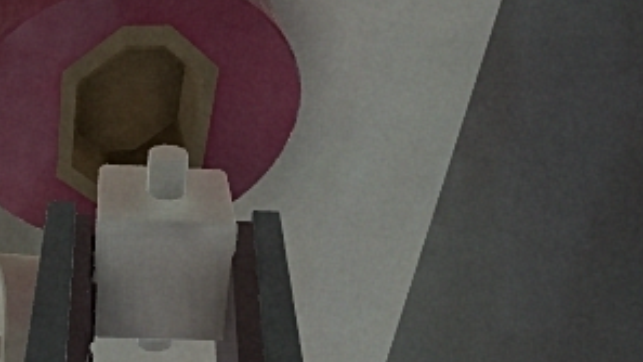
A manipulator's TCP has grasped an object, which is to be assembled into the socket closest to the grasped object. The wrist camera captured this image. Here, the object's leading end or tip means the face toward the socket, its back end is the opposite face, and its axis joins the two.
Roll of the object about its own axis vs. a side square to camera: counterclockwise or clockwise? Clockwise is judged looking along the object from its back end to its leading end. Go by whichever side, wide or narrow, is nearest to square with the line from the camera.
Clockwise

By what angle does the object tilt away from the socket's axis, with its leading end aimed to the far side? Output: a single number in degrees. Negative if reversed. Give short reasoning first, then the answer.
If it were straight, the object would be seen about 47° from end-on
It's seen about 27° from end-on
Its back end leans 47 - 27 = 20° to the near side, so its leading end points to the far side
Answer: +20

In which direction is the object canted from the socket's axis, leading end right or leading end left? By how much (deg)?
5 deg right

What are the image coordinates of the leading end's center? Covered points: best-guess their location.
(159, 220)

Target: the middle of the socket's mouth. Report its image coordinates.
(136, 123)

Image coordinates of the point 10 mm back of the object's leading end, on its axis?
(161, 255)

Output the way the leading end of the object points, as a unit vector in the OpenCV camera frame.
[-0.10, -0.39, 0.91]

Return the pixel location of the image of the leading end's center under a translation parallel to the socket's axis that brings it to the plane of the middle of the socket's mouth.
(135, 124)

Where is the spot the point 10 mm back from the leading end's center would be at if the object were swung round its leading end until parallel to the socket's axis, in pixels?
(172, 275)
